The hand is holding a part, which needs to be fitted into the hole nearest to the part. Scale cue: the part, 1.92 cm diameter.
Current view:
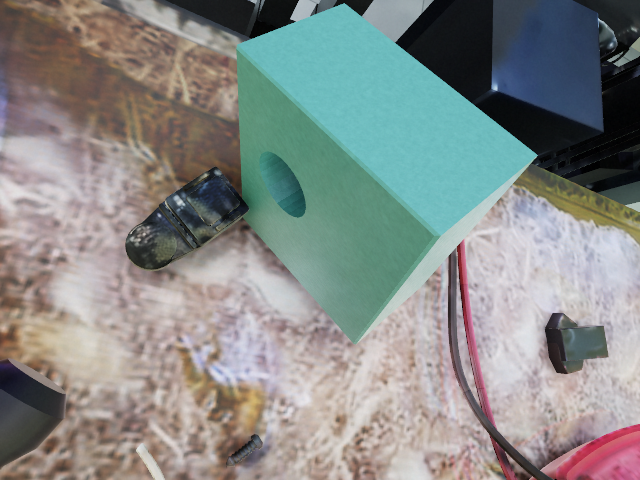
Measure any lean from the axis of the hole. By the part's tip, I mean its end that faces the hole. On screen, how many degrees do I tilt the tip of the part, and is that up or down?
18°, down
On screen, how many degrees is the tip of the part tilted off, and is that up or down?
18°, up
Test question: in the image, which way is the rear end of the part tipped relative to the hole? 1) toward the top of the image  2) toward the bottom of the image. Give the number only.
2
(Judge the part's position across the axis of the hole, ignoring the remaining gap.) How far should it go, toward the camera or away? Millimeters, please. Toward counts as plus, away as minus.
-2.0 mm
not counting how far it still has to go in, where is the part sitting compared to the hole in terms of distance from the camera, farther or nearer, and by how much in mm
nearer, 2.0 mm
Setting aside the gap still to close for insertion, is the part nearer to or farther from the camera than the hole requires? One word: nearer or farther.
nearer
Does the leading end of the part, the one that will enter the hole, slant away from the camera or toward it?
away
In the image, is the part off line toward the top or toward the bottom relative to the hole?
Toward the bottom
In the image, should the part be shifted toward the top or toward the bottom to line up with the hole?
Toward the top
